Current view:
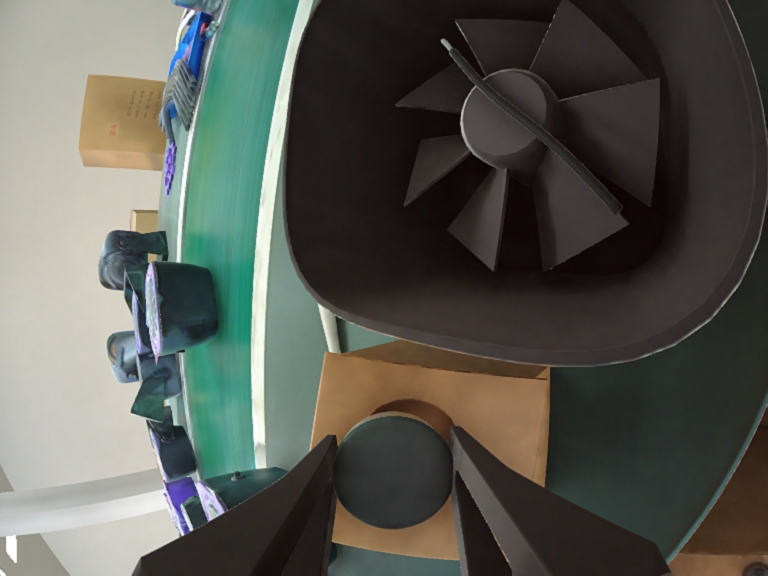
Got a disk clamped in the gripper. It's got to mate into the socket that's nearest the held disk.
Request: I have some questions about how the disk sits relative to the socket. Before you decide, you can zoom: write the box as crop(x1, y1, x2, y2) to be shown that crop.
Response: crop(280, 350, 500, 570)
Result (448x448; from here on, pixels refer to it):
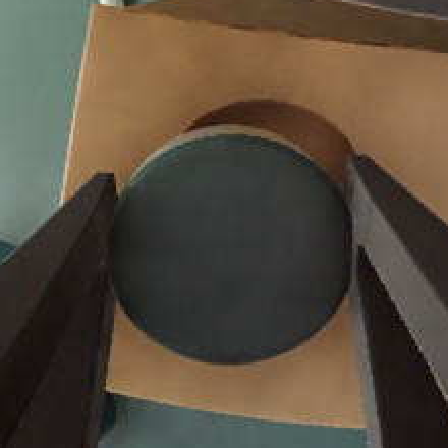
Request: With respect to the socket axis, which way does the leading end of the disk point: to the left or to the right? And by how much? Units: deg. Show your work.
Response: Leading end at x=229, y=232
10 mm back along its center line: x=230, y=248
If it were straight, that would be at x=225, y=247
The difference has a component of 5.4 px to the right
At about 6.38 px/mm, that's 5.4 / 6.38 = 0.8 mm
Its rear end leans asin(0.8 / 10) = 5° that way, so its leading end points to the left
=> left, 5°
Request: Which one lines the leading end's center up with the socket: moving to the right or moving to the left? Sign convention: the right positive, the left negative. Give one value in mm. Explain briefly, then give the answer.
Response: Leading end at x=229, y=232, socket at x=261, y=207
Gap along the axis ≈ 7.5 mm
Pushed straight in, it lands at x=232, y=223
Its miss has a component of 28.6 px to the left
Scale that way ≈ 5.54 px/mm
Offset = 28.6 / 5.54 = 5.2 mm
=> +5.2
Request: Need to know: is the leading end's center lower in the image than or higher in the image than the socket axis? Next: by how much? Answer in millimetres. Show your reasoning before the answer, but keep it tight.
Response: Leading end at x=229, y=232, socket at x=261, y=207
Gap along the axis ≈ 7.5 mm
Pushed straight in, it lands at x=232, y=223
Its miss has a component of 15.3 px toward the bottom of the picture
Scale that way ≈ 5.2 px/mm
Offset = 15.3 / 5.2 = 2.9 mm
=> lower, 2.9 mm
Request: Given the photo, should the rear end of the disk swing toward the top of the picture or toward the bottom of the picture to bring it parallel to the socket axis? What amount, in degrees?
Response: up, 1°
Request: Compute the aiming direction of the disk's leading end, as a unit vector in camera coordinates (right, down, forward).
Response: [0.01, 0.25, 0.97]
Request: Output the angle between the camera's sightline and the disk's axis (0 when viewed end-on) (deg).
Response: 15°
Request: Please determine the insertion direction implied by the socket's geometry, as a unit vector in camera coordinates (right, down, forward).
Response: [0.09, 0.27, 0.96]
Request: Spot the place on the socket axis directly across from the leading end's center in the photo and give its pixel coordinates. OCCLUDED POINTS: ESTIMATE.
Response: x=259, y=216
